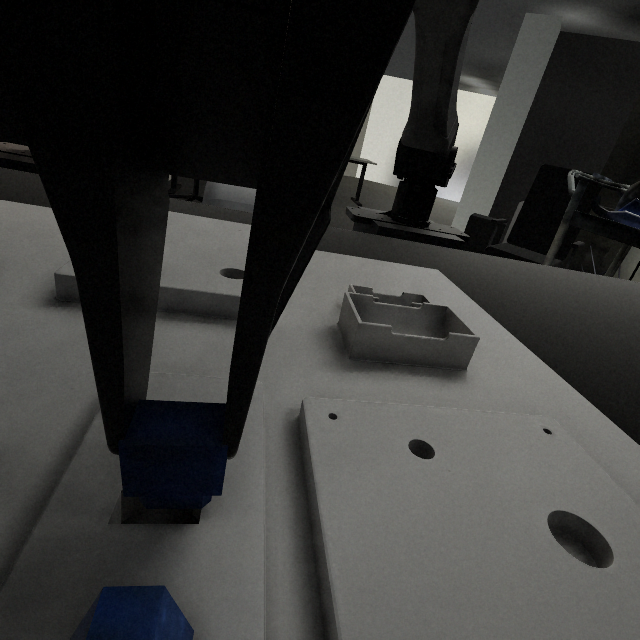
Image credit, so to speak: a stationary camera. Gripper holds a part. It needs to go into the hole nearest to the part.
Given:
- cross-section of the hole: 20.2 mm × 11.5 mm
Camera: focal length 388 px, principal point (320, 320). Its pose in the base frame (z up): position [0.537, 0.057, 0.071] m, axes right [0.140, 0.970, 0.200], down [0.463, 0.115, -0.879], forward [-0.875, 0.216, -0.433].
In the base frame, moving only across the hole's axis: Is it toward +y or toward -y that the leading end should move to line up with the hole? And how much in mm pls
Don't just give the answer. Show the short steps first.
Move to the right ≈ -3.8 mm, along [-0.15, 0.99, 0.00]
Move further from the camera ≈ 0.6 mm, along [-0.99, -0.15, 0.00]
y: -3.8 × 0.99 + 0.6 × -0.15 = -3.9 mm
So: -y, 3.9 mm

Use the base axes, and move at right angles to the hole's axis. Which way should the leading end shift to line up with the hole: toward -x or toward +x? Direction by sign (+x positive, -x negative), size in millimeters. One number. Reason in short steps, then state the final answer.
Move to the right ≈ -3.8 mm, along [-0.15, 0.99, 0.00]
Move further from the camera ≈ 0.6 mm, along [-0.99, -0.15, 0.00]
x: -3.8 × -0.15 + 0.6 × -0.99 = 0.0 mm
So: 0.0

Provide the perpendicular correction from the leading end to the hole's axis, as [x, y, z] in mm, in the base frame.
[0.0, -3.9, 0.0]

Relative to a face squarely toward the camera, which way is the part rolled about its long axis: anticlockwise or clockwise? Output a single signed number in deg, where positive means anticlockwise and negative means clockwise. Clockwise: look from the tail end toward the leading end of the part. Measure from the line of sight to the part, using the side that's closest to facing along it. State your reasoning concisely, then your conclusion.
Across its leading end, its midline runs from (140, 493) to (212, 493)
Square to the camera, that would run from (140, 498) to (212, 489)
So it's rolled about 8° clockwise
So: -8

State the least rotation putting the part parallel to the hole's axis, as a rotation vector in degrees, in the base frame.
[0, -7, 0]

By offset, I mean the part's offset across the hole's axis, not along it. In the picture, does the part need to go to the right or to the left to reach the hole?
It needs to go to the left.

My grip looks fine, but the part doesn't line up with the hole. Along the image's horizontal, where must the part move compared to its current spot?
To the left of it.

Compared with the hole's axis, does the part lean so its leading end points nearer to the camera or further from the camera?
Further

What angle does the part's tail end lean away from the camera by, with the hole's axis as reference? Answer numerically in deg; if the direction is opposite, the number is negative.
-6

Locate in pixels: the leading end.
(177, 493)

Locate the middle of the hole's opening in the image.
(160, 502)

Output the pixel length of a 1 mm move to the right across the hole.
4.4

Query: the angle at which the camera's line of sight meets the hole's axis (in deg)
38°

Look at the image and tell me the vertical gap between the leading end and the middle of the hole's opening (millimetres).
3.3 mm

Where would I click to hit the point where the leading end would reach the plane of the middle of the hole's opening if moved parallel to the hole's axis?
(176, 502)

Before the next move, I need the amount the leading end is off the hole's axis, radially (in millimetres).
3.9 mm
